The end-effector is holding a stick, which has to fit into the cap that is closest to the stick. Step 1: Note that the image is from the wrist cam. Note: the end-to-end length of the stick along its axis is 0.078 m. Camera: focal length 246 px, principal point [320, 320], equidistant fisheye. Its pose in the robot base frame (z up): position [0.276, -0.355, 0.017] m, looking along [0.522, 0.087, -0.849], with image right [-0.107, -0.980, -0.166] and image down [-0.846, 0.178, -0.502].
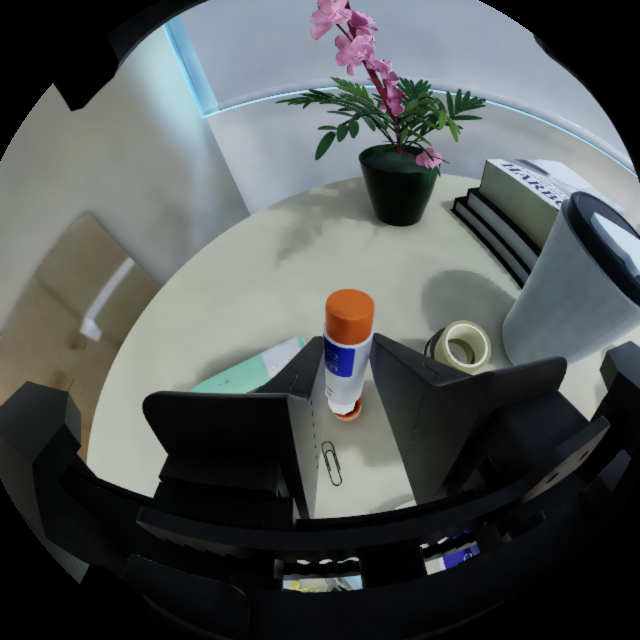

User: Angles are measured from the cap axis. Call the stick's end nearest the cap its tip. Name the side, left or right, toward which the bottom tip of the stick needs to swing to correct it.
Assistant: right

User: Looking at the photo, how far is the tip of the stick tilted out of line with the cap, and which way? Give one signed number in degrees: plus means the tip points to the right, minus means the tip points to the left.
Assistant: -8°

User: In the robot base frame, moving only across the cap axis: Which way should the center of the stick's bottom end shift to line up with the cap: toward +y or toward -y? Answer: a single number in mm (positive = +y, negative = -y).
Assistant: -1

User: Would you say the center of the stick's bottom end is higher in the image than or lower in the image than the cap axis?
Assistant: lower

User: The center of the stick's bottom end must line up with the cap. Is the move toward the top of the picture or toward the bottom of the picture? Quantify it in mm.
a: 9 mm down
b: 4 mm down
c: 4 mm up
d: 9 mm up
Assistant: c

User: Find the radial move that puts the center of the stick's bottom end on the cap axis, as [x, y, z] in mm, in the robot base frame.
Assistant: [3.6, -1.2, 0.0]

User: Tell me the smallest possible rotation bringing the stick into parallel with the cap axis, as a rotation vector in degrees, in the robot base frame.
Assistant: [-9, -15, 0]

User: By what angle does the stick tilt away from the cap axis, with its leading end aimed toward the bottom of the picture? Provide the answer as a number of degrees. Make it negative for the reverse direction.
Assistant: 15

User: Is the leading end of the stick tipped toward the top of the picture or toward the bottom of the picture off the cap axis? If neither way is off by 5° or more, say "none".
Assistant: down

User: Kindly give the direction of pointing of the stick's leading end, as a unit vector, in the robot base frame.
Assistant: [-0.25, 0.16, -0.95]
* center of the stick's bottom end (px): [341, 402]
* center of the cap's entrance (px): [345, 402]
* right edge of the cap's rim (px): [358, 401]
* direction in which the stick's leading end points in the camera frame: [0.03, 0.72, 0.69]
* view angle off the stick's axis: 27°

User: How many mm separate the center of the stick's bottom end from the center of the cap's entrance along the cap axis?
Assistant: Unclear from nearly end-on: roughly 14 to 33 mm. A side view would help.
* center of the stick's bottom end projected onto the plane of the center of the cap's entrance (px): [344, 407]
